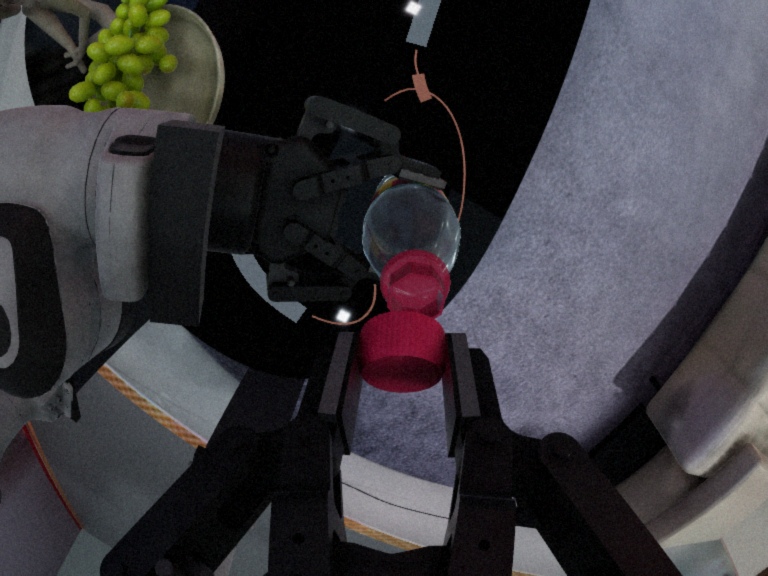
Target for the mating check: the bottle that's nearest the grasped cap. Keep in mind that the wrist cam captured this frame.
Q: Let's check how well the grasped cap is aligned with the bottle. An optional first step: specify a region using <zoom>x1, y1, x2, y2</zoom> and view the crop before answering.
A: <zoom>310, 250, 490, 430</zoom>
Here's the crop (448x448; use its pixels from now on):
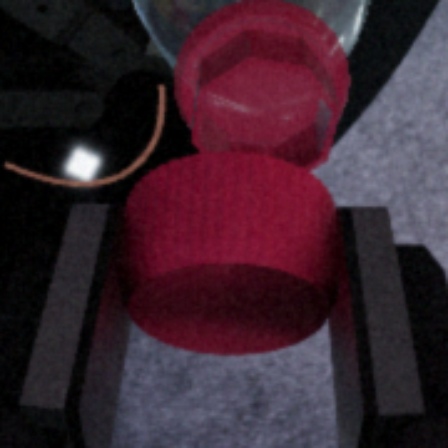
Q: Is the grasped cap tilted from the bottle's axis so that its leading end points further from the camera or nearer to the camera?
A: nearer
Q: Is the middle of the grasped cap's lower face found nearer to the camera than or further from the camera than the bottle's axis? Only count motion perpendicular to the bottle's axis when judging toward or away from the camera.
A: further
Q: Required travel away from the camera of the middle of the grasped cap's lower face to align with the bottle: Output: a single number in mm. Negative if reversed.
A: -3.1
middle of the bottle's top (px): (264,126)
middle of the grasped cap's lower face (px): (230,215)
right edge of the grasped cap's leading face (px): (335,214)
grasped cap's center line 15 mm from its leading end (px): (228,307)
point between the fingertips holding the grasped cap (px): (228,284)
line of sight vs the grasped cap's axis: 56°
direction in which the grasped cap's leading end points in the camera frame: [0.05, -0.75, 0.66]
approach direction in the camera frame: [0.05, -0.44, 0.90]
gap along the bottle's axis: 21.4 mm
